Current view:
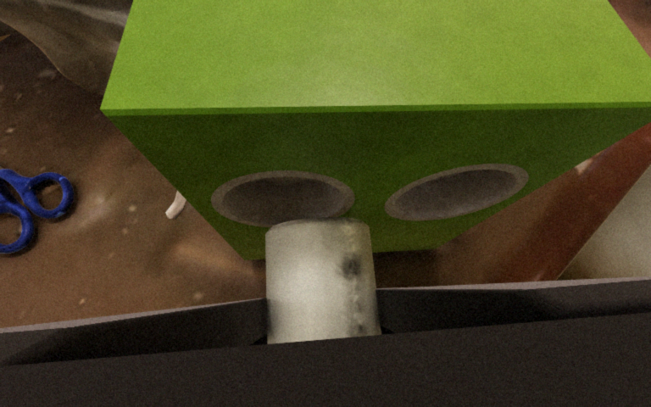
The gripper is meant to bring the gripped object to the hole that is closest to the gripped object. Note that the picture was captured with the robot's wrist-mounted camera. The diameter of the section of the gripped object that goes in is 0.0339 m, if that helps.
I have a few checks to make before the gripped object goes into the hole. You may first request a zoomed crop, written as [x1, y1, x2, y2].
[160, 87, 480, 407]
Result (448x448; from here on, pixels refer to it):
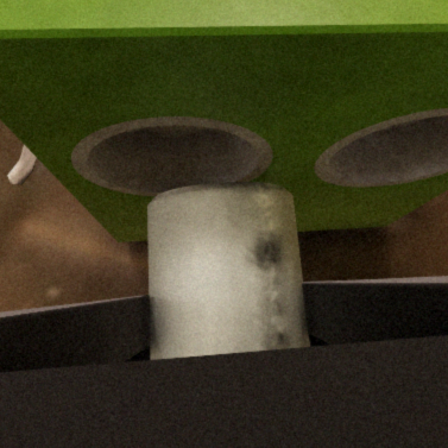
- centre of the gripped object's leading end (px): (220, 196)
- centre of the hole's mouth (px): (175, 165)
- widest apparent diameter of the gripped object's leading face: 144 px
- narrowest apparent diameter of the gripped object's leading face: 27 px
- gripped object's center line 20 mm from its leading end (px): (226, 284)
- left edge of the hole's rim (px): (90, 169)
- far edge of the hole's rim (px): (180, 192)
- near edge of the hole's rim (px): (168, 125)
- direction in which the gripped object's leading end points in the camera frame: [-0.07, -0.96, 0.26]
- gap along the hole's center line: 3.1 mm
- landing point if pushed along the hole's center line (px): (219, 184)
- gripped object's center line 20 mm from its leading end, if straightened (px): (226, 284)
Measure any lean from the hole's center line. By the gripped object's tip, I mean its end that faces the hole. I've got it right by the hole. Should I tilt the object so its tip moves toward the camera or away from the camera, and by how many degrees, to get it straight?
Tip away from the camera, 8°
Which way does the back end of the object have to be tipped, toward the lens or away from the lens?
Toward the lens
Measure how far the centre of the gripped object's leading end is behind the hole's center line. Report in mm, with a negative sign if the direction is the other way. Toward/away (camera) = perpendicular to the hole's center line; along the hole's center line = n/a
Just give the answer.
+12.7
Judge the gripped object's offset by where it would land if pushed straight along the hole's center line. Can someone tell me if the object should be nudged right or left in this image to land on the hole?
It should be nudged left.
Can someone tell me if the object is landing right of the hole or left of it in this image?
It's landing right of it.
